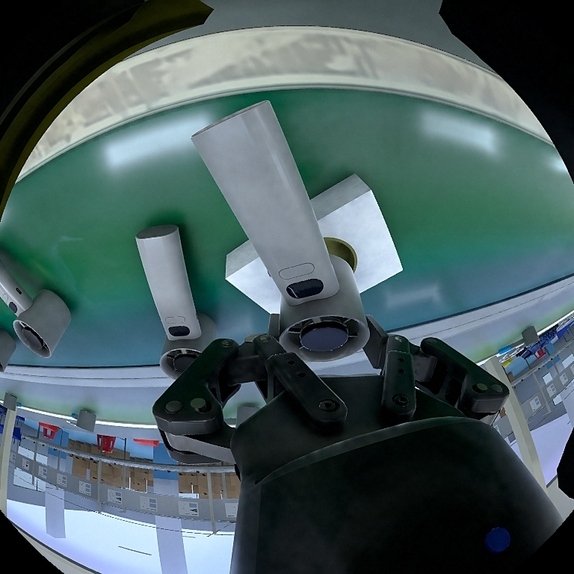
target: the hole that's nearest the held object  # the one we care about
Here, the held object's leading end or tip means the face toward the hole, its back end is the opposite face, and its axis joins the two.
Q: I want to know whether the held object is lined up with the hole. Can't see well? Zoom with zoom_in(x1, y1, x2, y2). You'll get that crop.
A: zoom_in(240, 180, 420, 360)
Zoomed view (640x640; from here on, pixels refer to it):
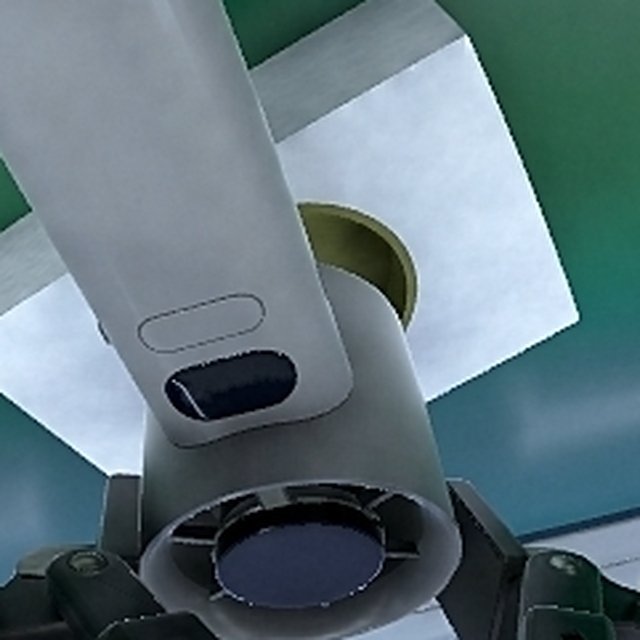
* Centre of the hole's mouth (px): (283, 319)
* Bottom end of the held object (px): (276, 357)
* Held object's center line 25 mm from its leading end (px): (287, 448)
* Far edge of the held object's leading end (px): (302, 434)
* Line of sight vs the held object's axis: 46°
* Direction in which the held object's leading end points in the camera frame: [0.00, -0.73, 0.68]
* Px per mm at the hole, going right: 4.6
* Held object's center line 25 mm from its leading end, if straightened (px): (305, 447)
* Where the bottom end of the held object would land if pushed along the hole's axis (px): (268, 331)

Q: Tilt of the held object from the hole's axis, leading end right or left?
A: Right

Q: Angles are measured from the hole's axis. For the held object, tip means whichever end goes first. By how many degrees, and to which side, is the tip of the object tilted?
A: 8° to the right
